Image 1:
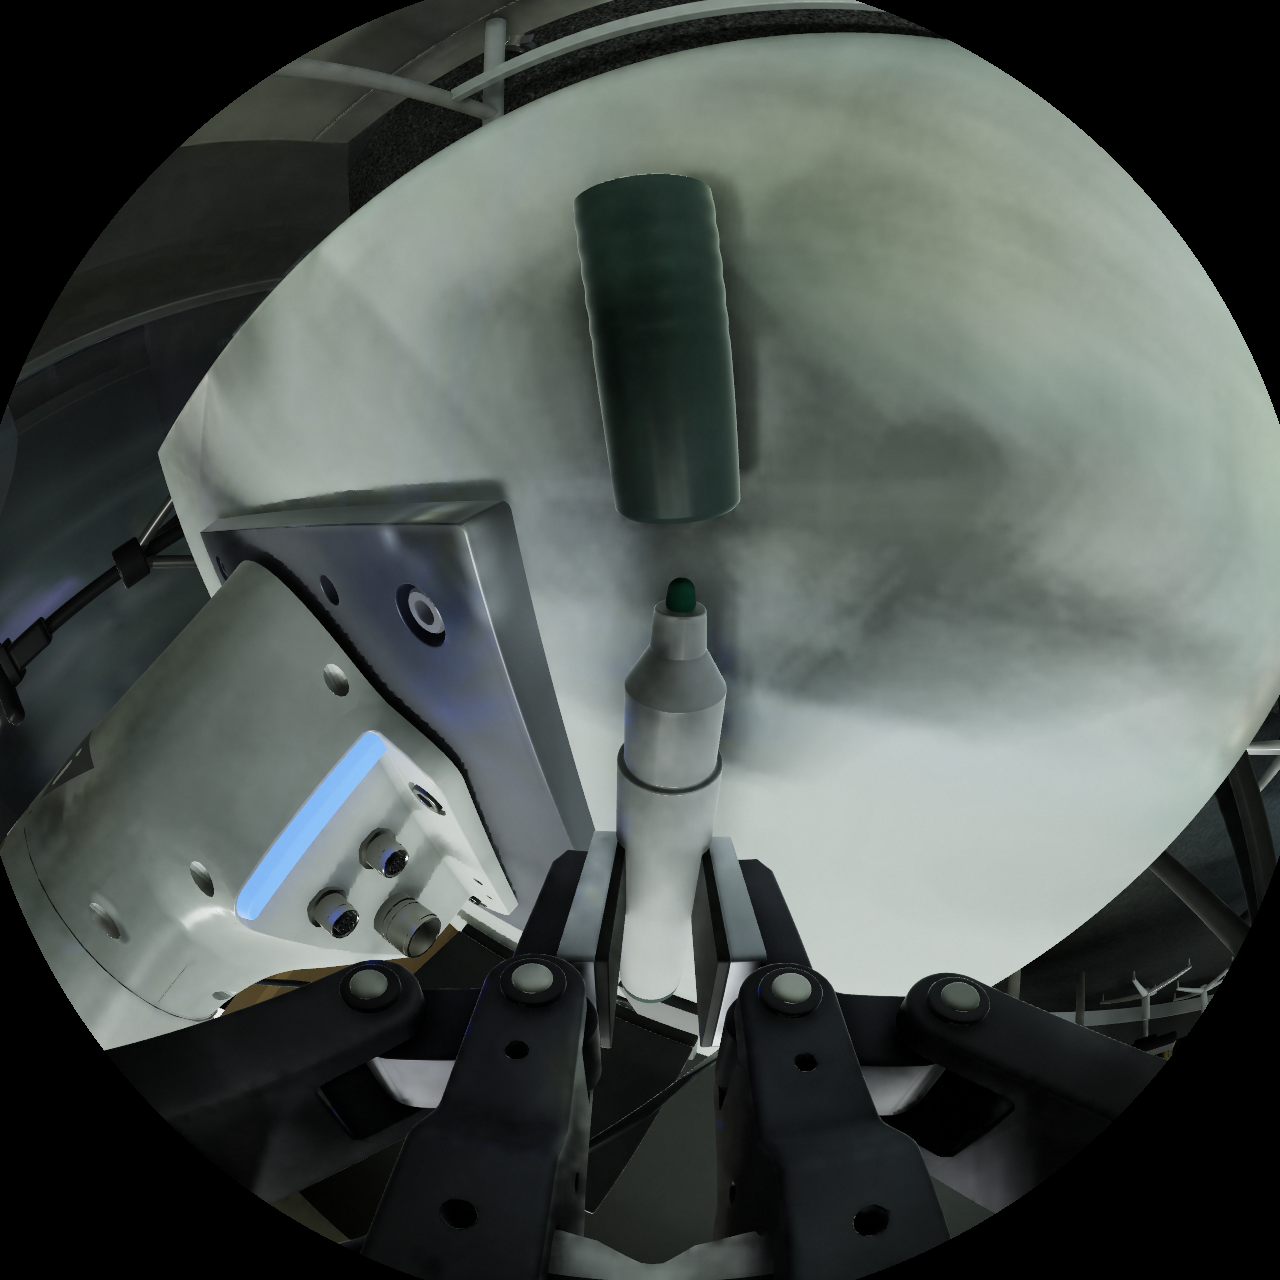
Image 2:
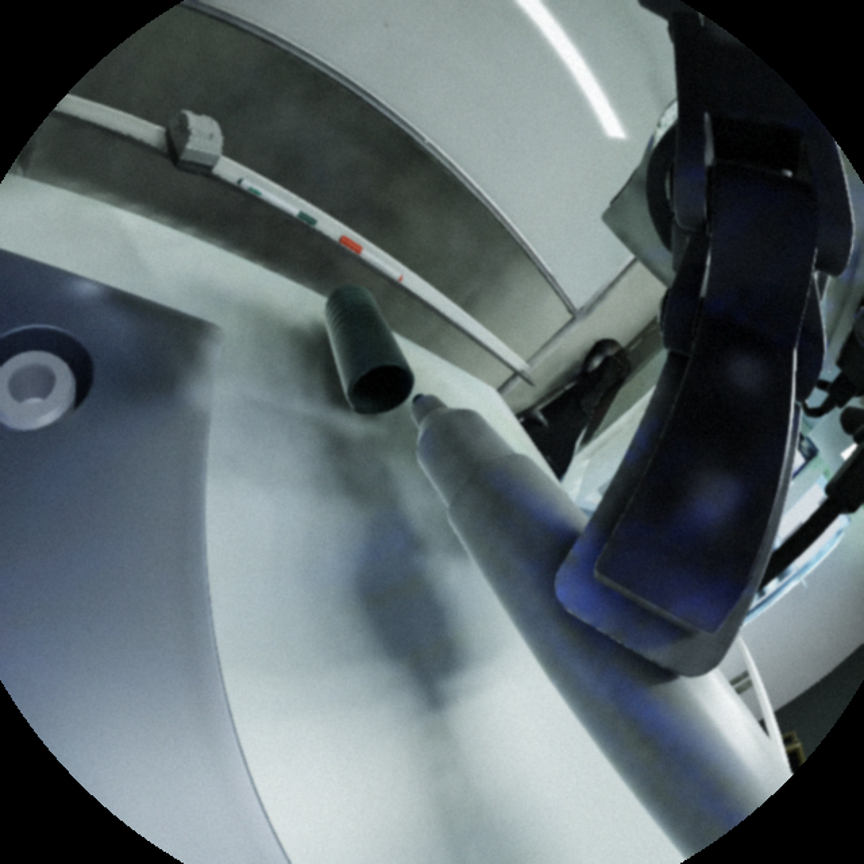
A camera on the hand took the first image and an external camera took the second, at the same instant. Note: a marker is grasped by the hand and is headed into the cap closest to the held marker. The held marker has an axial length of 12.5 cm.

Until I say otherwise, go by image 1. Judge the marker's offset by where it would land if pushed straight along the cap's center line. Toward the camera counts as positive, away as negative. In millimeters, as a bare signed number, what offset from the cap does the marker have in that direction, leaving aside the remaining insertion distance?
7
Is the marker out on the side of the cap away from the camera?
No
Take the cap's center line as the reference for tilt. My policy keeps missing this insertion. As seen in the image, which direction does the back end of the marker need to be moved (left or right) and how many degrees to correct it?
Right, 7.4 degrees
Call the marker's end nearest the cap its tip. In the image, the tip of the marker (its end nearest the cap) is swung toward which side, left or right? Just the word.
right
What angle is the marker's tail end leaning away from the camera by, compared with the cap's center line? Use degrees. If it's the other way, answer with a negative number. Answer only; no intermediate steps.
-9.0
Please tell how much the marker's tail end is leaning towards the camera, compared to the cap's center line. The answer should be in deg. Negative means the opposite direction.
+9.0
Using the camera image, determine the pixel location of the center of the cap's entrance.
(677, 503)
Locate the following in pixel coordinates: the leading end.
(682, 578)
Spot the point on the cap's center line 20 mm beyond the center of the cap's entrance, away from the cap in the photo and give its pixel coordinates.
(687, 625)
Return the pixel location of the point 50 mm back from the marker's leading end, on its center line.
(663, 835)
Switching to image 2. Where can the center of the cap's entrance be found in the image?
(382, 390)
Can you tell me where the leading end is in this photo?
(417, 398)
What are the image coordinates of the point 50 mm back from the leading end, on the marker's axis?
(565, 587)
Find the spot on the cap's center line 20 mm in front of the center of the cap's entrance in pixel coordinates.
(409, 454)
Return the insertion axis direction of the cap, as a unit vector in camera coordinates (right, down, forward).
[-0.36, -0.74, 0.57]
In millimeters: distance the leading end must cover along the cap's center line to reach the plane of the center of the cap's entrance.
8 mm
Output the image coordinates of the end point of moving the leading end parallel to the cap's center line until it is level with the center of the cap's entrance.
(405, 374)
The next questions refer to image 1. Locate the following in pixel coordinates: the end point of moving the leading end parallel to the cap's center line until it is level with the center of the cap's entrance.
(677, 520)
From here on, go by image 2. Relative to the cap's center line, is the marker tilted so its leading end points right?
No
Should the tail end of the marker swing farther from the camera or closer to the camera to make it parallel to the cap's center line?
Farther
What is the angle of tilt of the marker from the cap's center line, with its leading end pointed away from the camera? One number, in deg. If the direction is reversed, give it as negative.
+9.0
